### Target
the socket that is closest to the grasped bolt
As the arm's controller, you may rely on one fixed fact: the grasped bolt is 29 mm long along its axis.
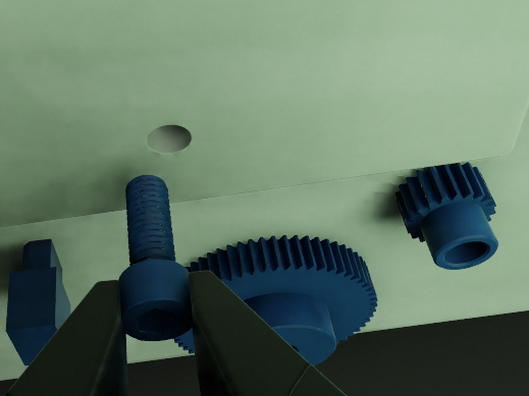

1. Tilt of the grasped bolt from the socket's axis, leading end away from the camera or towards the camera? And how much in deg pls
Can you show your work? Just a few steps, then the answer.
Leading end at (146, 188)
20 mm back along its center line: (154, 277)
If it were straight, that would be at (154, 282)
The difference has a component of 4.8 px towards the camera
At about 2.92 px/mm, that's 4.8 / 2.92 = 1.6 mm
Its tail end leans asin(1.6 / 20) = 5° that way, so its leading end points away from the camera
Answer: away, 5°
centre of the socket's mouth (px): (169, 140)
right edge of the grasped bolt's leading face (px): (167, 186)
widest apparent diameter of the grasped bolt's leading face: 42 px
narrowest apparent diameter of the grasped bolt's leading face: 28 px
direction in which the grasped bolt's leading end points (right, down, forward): [-0.08, -0.64, 0.76]
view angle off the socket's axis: 50°
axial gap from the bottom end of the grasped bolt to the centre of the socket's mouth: 11.9 mm
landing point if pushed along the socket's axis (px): (142, 141)
